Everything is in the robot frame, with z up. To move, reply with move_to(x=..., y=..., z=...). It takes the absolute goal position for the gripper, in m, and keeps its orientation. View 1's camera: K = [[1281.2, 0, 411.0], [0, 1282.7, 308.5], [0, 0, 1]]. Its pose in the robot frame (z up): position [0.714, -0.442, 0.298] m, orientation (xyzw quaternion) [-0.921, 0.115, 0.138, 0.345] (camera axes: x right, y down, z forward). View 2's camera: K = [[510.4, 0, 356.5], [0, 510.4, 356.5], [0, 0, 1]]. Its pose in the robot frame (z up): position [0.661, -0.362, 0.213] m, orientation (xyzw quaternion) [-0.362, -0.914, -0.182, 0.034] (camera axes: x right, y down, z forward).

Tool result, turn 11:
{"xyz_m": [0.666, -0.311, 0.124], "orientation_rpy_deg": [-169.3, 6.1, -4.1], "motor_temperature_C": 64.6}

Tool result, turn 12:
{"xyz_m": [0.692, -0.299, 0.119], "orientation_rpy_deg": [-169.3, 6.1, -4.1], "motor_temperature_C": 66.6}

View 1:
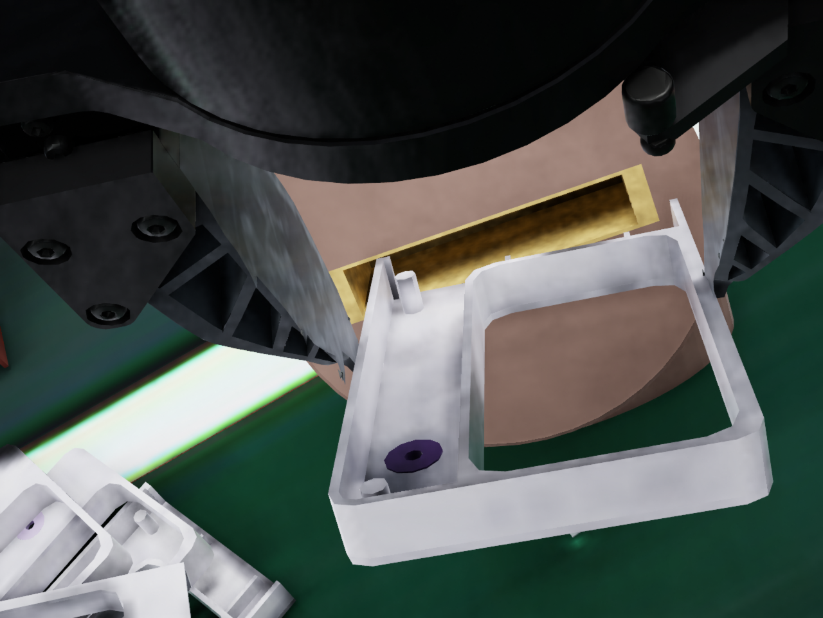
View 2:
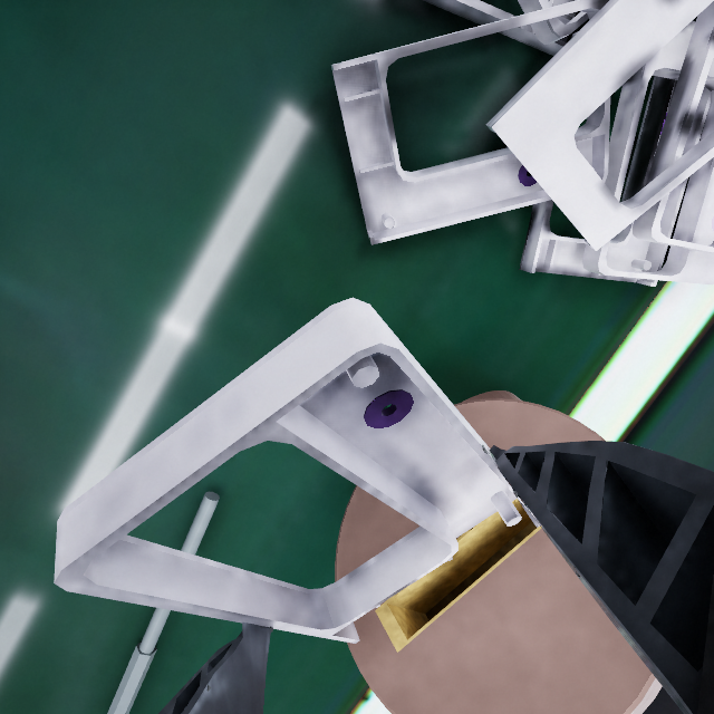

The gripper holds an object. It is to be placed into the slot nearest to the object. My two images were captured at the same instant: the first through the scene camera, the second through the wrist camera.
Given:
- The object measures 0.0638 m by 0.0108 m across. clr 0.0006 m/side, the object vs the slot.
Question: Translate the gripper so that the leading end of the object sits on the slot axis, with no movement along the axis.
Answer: move_to(x=0.683, y=-0.299, z=0.118)
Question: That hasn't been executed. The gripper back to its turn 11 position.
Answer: move_to(x=0.666, y=-0.311, z=0.124)
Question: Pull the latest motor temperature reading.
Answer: 66.6 C
